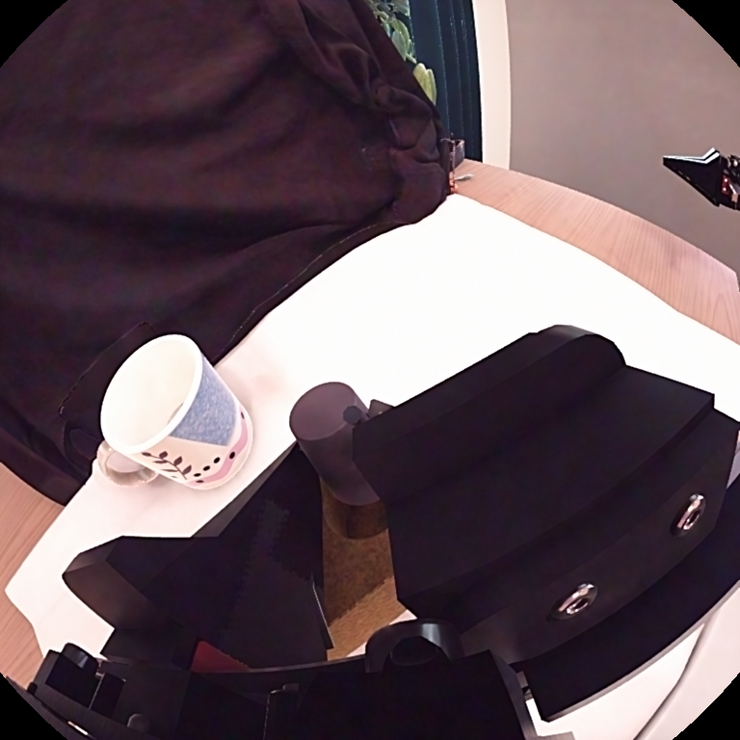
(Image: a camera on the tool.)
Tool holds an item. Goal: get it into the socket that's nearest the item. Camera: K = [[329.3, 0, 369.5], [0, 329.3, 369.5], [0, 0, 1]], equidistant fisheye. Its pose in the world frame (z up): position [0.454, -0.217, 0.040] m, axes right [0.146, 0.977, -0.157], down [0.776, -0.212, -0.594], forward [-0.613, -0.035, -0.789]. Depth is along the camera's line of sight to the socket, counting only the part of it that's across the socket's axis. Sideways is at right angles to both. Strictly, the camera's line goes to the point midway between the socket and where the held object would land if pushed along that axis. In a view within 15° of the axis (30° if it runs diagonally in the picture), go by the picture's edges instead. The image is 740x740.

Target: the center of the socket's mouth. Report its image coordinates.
(363, 497)

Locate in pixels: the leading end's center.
(363, 467)

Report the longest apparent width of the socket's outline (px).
91 px

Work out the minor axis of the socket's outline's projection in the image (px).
73 px

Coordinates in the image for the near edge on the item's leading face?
(386, 494)

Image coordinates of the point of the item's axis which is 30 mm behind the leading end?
(327, 418)

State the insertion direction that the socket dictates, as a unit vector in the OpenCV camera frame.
[0.37, 0.72, 0.58]

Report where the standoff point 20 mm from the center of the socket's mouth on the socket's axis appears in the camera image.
(339, 469)

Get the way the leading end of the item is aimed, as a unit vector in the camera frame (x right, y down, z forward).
[0.34, 0.69, 0.64]

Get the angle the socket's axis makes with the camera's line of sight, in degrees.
36°

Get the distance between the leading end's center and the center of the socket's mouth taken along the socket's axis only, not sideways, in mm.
8 mm

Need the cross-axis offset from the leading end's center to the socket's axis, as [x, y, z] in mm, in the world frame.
[7.0, -4.0, 1.1]

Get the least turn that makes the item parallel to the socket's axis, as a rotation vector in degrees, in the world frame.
[2, -4, 0]

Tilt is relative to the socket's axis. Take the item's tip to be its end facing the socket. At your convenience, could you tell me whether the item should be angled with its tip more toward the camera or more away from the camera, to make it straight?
Toward

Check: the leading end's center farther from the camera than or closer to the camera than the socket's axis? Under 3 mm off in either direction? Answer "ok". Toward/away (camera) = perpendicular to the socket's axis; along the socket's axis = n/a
farther

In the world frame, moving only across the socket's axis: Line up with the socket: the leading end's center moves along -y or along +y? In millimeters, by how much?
-y, 4 mm

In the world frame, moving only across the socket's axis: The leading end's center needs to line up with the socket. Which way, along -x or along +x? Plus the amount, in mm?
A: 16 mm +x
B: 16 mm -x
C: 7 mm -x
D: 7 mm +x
D

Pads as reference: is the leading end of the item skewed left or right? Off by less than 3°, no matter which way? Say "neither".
left
